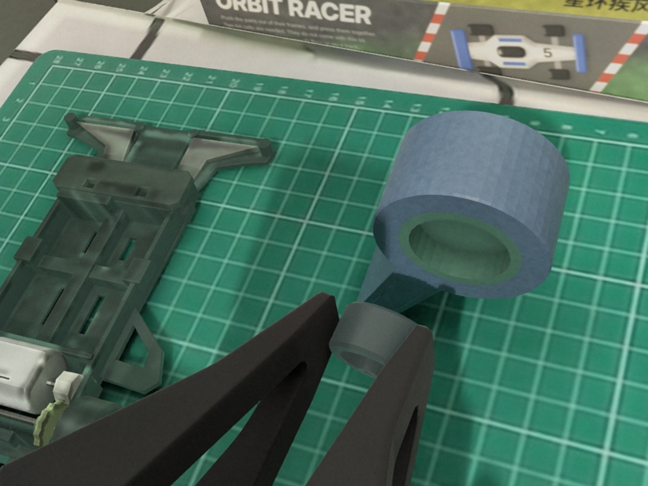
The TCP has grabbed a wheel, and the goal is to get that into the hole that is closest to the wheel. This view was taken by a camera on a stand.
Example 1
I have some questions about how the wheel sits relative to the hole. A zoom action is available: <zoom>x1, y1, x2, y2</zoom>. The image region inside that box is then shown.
<zoom>230, 140, 500, 410</zoom>
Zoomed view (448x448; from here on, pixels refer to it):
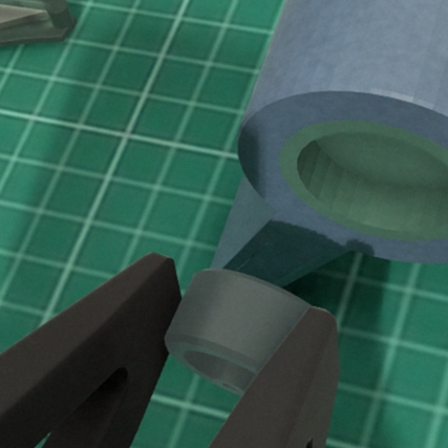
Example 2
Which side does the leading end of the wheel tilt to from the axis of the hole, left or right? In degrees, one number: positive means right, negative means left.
+6
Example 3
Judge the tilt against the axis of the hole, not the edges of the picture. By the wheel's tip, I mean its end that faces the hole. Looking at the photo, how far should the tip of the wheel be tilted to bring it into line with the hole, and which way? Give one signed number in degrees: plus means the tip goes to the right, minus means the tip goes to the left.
-6°
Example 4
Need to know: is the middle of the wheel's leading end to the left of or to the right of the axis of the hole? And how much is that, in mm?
left, 10.0 mm
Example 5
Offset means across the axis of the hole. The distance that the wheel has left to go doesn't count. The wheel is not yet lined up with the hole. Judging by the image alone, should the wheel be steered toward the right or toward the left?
Toward the right
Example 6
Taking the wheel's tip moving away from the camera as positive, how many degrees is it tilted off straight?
-10°
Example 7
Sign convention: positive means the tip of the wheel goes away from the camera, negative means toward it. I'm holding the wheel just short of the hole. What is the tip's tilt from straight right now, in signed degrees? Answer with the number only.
-10
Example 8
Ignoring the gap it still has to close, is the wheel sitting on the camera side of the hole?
No
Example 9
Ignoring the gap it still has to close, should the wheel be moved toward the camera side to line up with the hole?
Yes
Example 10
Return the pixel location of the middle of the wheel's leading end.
[265, 303]
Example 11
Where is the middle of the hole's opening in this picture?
[379, 183]
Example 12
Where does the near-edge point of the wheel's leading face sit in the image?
[269, 280]
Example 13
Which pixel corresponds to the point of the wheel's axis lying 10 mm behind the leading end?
[236, 369]
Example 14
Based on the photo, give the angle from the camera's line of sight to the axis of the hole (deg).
58 deg
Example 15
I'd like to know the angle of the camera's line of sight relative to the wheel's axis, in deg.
74 deg
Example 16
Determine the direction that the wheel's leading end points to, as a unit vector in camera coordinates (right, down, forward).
[0.41, -0.85, 0.32]
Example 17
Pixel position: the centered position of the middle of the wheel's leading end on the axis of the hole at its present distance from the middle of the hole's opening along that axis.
[341, 313]
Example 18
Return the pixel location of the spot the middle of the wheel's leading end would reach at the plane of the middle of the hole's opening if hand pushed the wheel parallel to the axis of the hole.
[306, 177]
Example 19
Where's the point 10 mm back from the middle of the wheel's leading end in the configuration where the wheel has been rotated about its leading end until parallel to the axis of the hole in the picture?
[244, 368]
